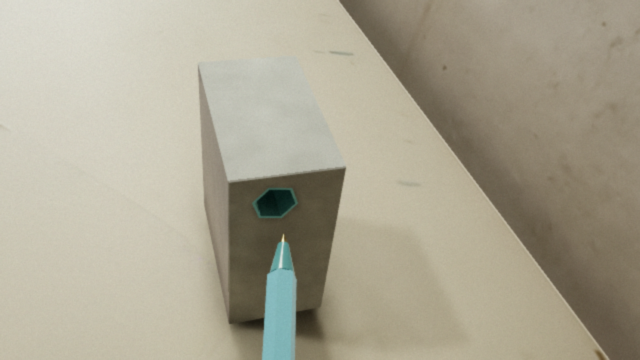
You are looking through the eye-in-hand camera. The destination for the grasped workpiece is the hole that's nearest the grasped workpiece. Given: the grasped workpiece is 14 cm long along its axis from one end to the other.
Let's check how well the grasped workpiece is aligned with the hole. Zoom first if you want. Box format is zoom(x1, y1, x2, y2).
zoom(210, 130, 430, 350)
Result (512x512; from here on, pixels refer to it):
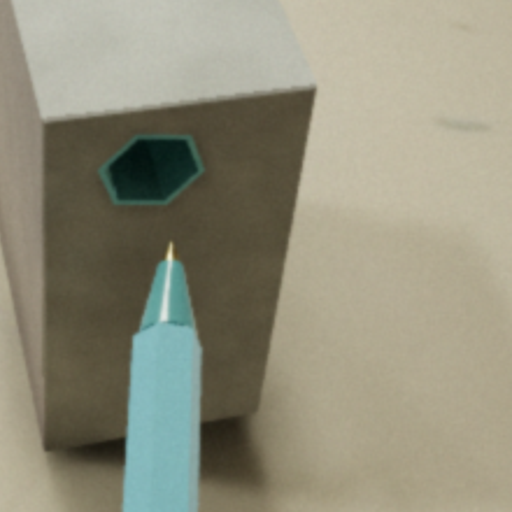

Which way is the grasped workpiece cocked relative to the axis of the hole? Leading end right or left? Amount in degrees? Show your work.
Leading end at (171, 243)
20 mm back along its center line: (165, 387)
If it were straight, that would be at (214, 378)
The difference has a component of 49.4 px left
At about 9.1 px/mm, that's 49.4 / 9.1 = 5.4 mm
Its rear end leans asin(5.4 / 20) = 16° that way, so its leading end points right
Answer: Right, 16 deg

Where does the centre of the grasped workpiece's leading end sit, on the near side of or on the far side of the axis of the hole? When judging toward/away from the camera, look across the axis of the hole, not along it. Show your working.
Leading end at (171, 243), hole at (152, 170)
Gap along the axis ≈ 16.5 mm
Pushed straight in, it lands at (140, 146)
Its miss has a component of 25.9 px to the near side
Scale that way ≈ 5.18 px/mm
Offset = 25.9 / 5.18 = 5.0 mm
Answer: Near side
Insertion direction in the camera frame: [-0.28, -0.69, 0.67]
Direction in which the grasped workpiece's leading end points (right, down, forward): [-0.01, -0.74, 0.68]
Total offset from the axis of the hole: 5.0 mm
